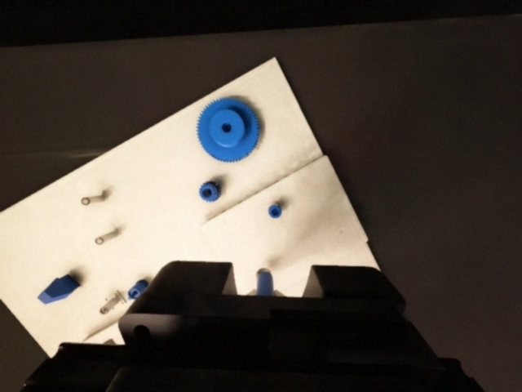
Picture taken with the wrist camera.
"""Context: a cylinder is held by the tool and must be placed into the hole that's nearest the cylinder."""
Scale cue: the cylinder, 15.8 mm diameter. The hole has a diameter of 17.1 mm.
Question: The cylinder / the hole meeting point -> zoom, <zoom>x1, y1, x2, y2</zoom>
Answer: <zoom>210, 230, 310, 330</zoom>
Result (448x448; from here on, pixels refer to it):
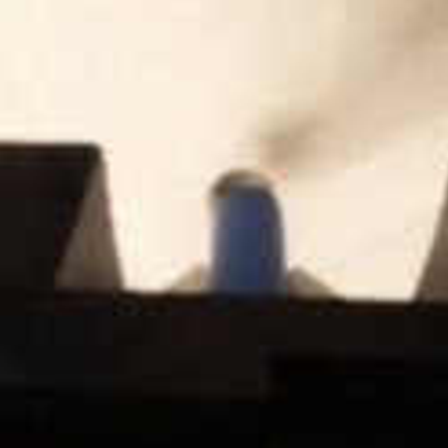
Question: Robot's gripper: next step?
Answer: Tilt the cylinder's back end 4° right, pivoting on its leading end. Shift the cylinder 0.7 mm left and 4.9 mm farther from the camera. Then guide it straight in.
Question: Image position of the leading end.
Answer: (247, 218)
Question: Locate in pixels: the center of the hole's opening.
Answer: (242, 202)
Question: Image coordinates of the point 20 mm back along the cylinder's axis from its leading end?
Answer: (247, 277)
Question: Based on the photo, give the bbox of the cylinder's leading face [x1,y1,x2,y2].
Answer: [212, 184, 283, 251]
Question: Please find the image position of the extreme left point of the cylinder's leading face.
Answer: (212, 222)
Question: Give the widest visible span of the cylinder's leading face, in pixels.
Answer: 71 px
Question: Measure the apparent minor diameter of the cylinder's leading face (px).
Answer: 66 px
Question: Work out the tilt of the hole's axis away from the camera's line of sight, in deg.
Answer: 31°
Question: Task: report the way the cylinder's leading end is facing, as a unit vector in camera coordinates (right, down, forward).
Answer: [0.02, -0.11, 0.99]
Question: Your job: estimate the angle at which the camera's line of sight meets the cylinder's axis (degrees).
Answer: 32°
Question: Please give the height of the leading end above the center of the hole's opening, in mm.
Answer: 14.3 mm
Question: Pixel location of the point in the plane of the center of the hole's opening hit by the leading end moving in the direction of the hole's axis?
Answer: (243, 183)
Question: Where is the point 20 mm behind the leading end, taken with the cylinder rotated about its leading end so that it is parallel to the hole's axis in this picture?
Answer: (255, 277)
